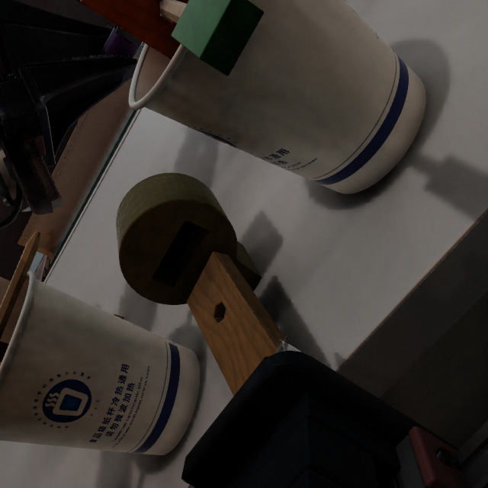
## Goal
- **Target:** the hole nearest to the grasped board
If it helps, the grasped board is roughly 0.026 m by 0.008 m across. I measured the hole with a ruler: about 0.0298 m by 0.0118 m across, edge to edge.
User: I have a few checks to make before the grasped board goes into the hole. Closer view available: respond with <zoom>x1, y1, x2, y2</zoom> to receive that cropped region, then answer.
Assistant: <zoom>40, 130, 290, 380</zoom>
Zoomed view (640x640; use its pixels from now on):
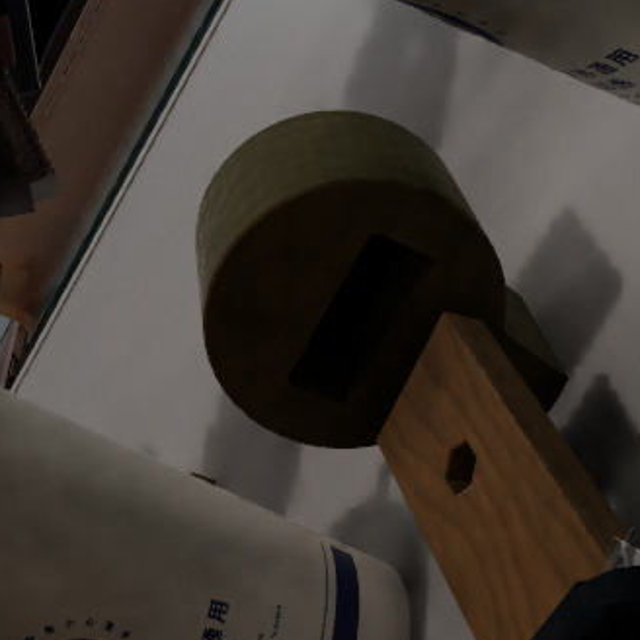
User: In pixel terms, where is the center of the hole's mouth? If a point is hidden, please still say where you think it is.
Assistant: (360, 321)
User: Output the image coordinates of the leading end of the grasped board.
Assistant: (428, 381)
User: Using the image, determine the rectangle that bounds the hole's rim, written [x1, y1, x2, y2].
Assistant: [284, 231, 436, 406]
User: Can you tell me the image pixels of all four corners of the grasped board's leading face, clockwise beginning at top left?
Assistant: (442, 309), (484, 320), (415, 449), (373, 441)
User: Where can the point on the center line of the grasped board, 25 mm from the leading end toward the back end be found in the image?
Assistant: (484, 476)
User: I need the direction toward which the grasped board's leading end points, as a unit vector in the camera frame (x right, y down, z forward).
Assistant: [-0.38, -0.51, 0.77]
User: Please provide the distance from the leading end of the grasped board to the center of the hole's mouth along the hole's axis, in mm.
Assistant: 8.3
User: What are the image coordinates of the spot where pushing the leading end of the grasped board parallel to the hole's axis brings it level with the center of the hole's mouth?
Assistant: (418, 356)
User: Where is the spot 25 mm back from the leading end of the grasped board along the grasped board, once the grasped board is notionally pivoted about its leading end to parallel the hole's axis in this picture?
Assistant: (462, 467)
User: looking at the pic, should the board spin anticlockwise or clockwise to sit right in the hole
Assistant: clockwise
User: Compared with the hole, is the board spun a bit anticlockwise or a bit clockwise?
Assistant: anticlockwise
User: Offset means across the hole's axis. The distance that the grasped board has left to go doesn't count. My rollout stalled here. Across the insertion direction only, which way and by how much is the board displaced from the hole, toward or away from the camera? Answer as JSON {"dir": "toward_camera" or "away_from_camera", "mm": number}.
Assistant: {"dir": "away_from_camera", "mm": 10.0}
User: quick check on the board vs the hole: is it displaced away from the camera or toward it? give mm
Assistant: away from the camera, 10.0 mm
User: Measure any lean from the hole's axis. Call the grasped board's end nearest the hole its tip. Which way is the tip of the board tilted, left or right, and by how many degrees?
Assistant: Left, 6 degrees
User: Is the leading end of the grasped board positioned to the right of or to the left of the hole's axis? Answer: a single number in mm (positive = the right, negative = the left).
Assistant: +7.1
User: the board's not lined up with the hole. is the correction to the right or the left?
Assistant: to the left
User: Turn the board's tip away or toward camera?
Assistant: away
